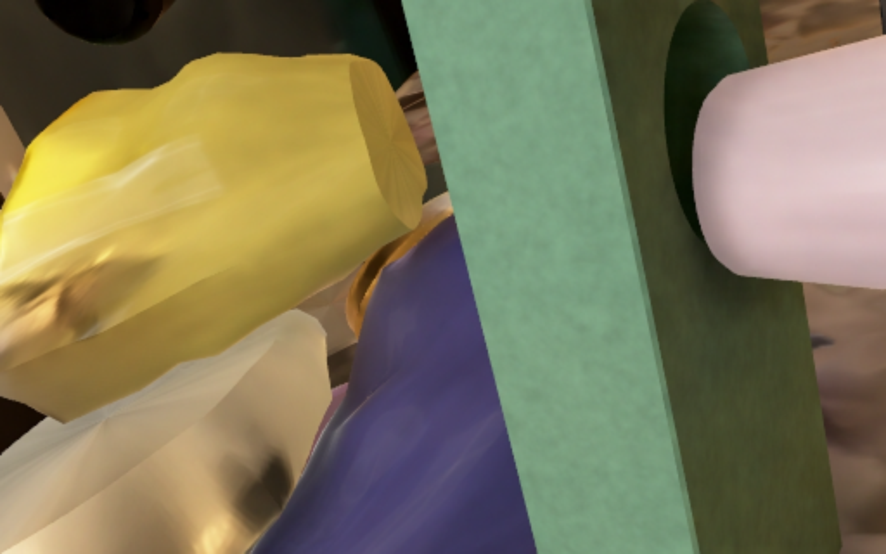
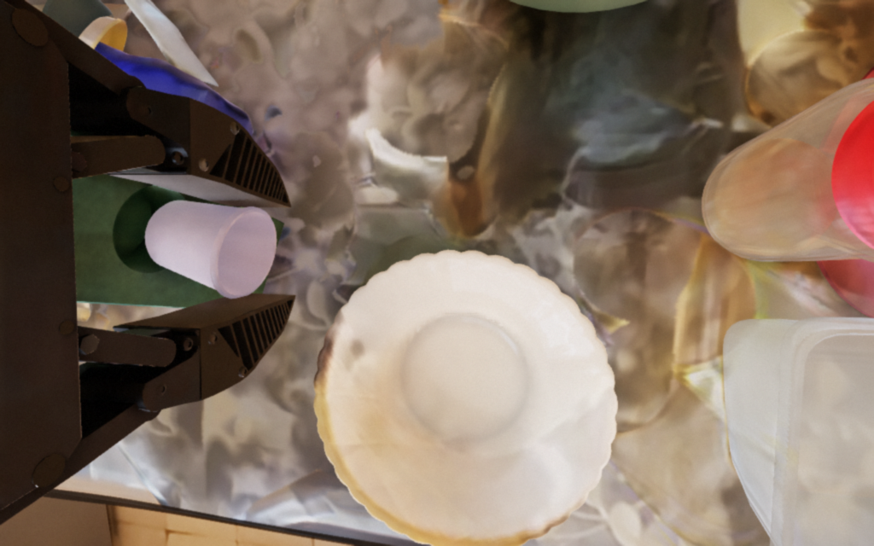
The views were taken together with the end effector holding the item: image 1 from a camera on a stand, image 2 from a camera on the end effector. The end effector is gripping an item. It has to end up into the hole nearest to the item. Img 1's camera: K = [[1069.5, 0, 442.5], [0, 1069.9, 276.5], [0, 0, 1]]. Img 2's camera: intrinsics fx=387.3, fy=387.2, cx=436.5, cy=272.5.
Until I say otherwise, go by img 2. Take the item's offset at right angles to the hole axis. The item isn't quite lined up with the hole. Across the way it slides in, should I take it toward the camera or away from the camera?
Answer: toward
